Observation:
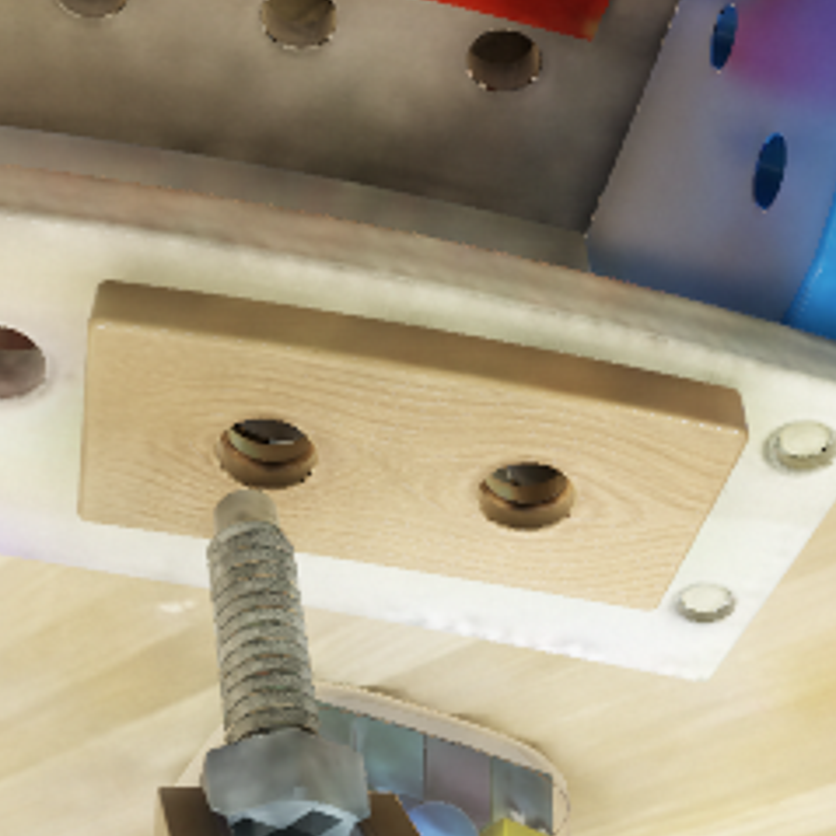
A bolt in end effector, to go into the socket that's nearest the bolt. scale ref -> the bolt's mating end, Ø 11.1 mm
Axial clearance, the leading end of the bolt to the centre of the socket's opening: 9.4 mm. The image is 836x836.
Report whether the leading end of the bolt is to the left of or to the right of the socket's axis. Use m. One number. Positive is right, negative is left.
-0.0022
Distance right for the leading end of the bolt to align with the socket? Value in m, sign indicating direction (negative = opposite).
0.0022
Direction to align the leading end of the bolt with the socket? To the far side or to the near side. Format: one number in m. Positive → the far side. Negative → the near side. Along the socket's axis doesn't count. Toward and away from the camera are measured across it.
-0.0007
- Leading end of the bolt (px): [244, 508]
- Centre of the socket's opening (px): [266, 455]
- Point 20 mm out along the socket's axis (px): [255, 568]
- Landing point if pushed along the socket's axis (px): [249, 457]
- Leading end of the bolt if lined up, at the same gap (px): [261, 506]
